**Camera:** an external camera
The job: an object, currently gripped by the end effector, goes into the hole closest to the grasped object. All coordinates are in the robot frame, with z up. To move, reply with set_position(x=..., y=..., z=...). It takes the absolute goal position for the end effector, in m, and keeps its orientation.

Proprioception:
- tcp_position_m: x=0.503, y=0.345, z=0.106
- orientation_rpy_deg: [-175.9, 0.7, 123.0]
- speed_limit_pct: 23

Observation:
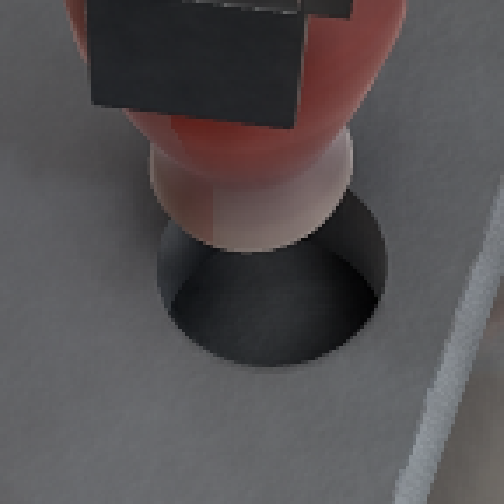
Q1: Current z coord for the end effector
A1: 0.106 m

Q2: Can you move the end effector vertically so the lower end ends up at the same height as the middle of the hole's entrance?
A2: set_position(x=0.503, y=0.345, z=0.096)
